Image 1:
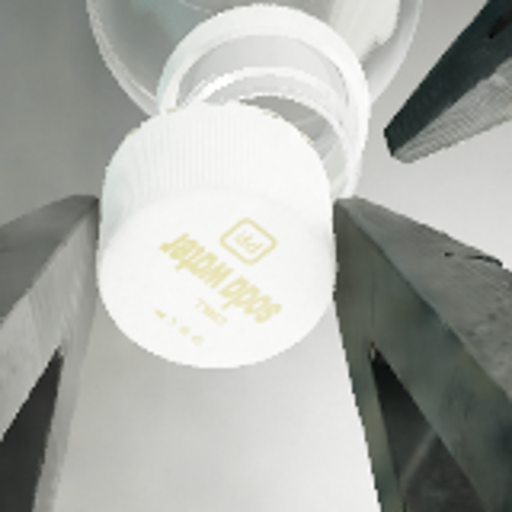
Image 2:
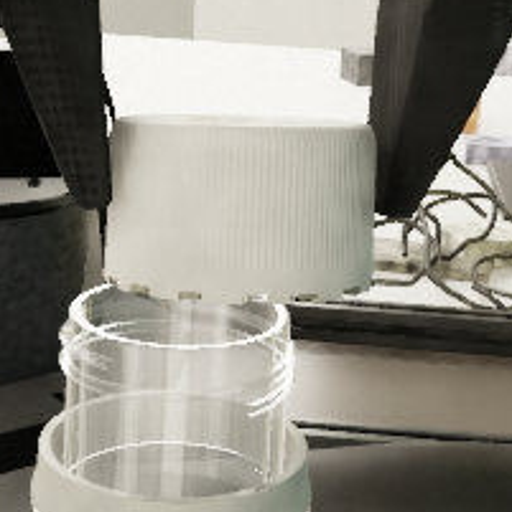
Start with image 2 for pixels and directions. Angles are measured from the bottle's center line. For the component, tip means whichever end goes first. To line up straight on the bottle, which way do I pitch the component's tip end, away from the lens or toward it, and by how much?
Away from the lens, 9°
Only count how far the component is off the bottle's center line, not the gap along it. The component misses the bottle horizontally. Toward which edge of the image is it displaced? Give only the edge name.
right
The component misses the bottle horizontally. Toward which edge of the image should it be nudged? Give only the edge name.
left
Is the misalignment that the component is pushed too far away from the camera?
Yes
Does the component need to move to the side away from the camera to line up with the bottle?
No
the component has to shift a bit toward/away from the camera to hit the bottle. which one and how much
toward, 3.5 mm
